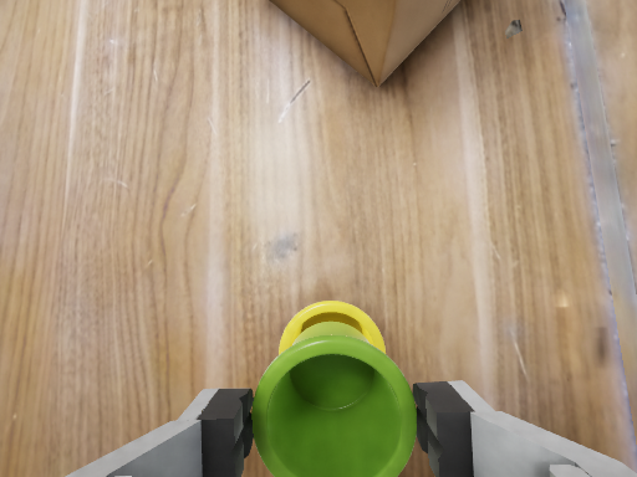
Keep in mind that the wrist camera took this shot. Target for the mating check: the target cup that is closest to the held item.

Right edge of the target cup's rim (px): (376, 357)
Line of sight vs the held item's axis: 25 degrees
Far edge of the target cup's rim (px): (332, 403)
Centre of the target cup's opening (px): (331, 356)
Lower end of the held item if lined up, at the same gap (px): (332, 370)
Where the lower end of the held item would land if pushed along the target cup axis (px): (331, 352)
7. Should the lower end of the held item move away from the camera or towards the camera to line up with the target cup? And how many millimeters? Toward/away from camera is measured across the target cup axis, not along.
2.1 mm away
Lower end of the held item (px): (331, 365)
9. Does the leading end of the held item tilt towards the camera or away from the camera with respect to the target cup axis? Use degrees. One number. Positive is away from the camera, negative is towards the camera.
-5
